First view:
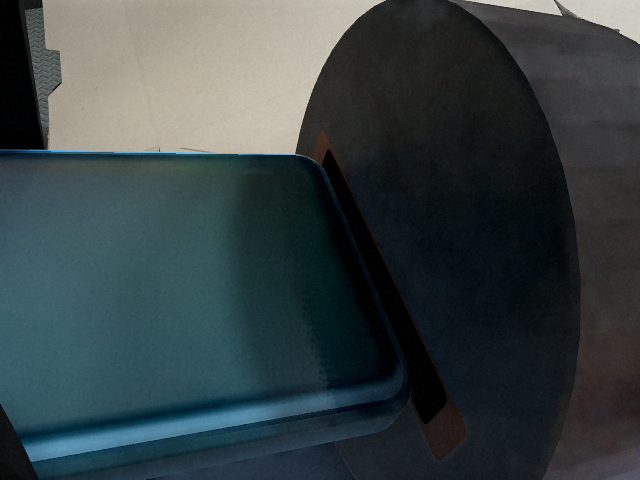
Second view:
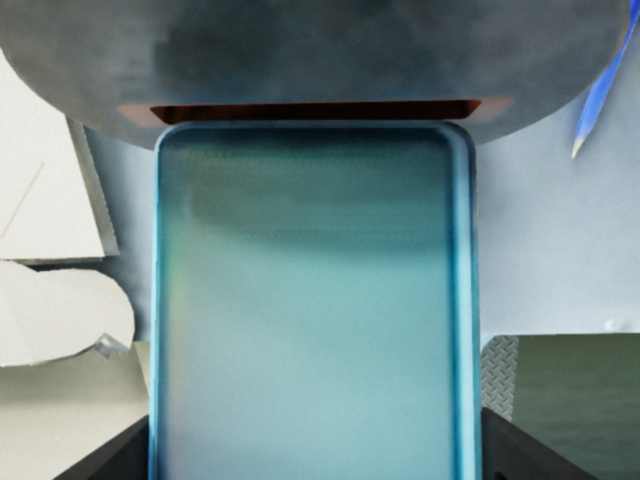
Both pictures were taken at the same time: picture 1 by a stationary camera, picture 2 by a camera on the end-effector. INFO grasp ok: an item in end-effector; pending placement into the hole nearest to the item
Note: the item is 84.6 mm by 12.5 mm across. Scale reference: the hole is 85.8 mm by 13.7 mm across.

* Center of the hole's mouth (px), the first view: [369, 265]
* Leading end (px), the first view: [357, 269]
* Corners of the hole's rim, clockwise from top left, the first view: [328, 145], [449, 400], [424, 427], [317, 178]
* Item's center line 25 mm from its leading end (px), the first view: [269, 276]
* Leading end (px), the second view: [315, 125]
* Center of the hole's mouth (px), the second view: [315, 113]
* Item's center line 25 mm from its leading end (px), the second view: [315, 216]
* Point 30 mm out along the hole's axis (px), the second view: [317, 223]
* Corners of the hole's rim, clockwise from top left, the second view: [146, 106], [485, 99], [465, 119], [167, 125]
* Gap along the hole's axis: 2.8 mm
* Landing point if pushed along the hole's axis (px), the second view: [315, 115]
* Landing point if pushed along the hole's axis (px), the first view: [366, 269]

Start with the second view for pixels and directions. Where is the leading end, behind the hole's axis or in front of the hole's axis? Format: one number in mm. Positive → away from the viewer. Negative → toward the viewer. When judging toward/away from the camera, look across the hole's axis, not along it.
+1.7

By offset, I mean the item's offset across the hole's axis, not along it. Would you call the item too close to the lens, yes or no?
No

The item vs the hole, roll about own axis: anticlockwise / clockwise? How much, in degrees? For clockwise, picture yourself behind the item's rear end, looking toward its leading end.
Clockwise, 0.4 deg

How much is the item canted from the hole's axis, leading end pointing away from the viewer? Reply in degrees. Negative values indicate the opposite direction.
-0.7

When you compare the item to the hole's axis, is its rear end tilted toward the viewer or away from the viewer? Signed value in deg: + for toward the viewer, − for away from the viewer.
-0.7

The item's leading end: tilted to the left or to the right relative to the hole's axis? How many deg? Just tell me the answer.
Right, 0.9 deg

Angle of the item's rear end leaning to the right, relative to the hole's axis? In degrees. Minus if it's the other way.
-0.9
